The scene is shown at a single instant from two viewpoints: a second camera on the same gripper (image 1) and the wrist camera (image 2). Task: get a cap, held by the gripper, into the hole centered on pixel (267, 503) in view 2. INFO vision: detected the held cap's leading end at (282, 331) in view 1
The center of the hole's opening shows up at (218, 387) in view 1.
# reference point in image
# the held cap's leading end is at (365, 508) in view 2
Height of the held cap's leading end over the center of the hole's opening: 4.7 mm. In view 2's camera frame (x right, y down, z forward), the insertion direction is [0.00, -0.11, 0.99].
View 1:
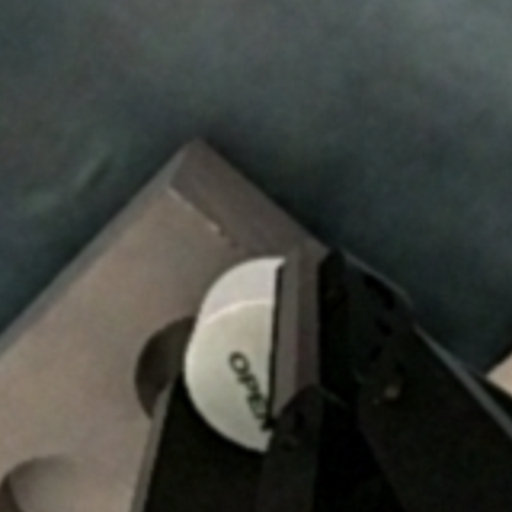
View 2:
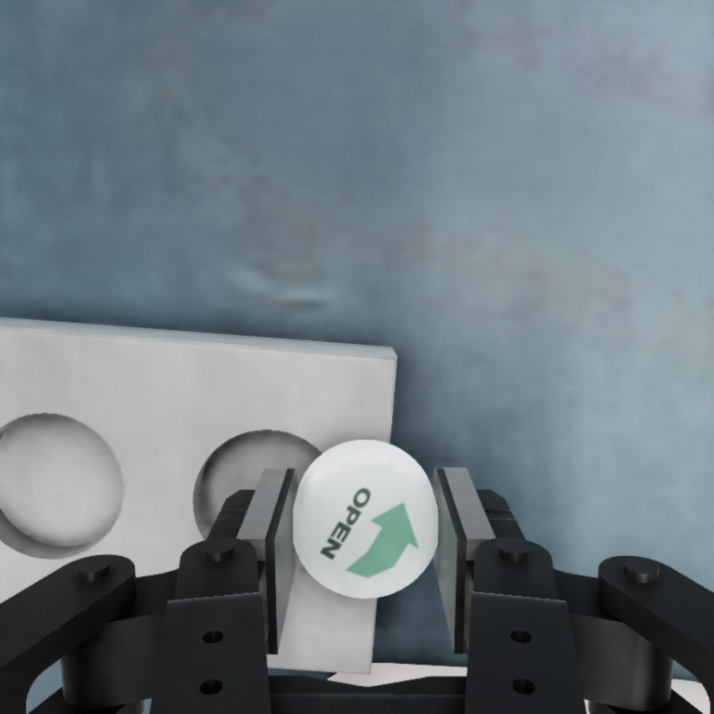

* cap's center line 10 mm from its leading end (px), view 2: (365, 522)
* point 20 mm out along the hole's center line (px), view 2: (256, 533)
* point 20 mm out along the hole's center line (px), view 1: (197, 467)
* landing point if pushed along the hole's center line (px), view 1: (285, 315)
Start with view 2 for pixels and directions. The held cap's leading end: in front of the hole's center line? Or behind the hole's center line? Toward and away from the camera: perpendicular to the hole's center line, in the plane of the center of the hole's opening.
in front
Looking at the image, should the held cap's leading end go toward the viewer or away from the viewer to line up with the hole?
away
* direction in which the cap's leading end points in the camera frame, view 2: [0.01, -0.09, 1.00]
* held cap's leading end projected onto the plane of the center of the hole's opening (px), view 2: (364, 501)
